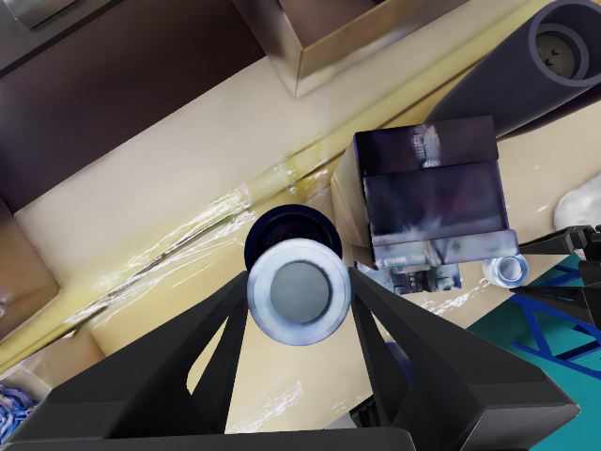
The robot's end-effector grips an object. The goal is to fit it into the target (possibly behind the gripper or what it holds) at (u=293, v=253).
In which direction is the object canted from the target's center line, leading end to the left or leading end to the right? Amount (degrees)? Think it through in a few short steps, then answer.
Leading end at (299,285)
10 mm back along its center line: (299,290)
If it were straight, that would be at (298,290)
The difference has a component of 0.3 px to the right
At about 1.72 px/mm, that's 0.3 / 1.72 = 0.2 mm
Its rear end leans asin(0.2 / 10) = 1° that way, so its leading end points to the left
Answer: 1° left
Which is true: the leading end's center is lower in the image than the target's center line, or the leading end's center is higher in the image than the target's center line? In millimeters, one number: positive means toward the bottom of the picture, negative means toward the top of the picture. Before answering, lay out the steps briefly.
Leading end at (299,285), target at (293,253)
Gap along the axis ≈ 21.4 mm
Pushed straight in, it lands at (299,277)
Its miss has a component of 24.6 px toward the bottom of the picture
Scale that way ≈ 1.35 px/mm
Offset = 24.6 / 1.35 = 18.2 mm
Answer: 18.2
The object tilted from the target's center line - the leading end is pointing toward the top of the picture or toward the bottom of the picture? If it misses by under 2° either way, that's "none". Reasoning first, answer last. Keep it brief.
Leading end at (299,285)
10 mm back along its center line: (299,290)
If it were straight, that would be at (298,290)
The difference has a component of 0.0 px toward the bottom of the picture
At about 1.75 px/mm, that's 0.0 / 1.75 = 0.0 mm
Its rear end leans asin(0.0 / 10) = 0° that way
Answer: none
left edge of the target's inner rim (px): (251,253)
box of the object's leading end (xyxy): [251, 238, 346, 334]
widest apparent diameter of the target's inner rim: 84 px
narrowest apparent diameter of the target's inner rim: 82 px
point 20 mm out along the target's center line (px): (291,256)
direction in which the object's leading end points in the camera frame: [-0.02, 0.04, 1.00]
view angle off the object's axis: 15°
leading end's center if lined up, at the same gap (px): (291,256)
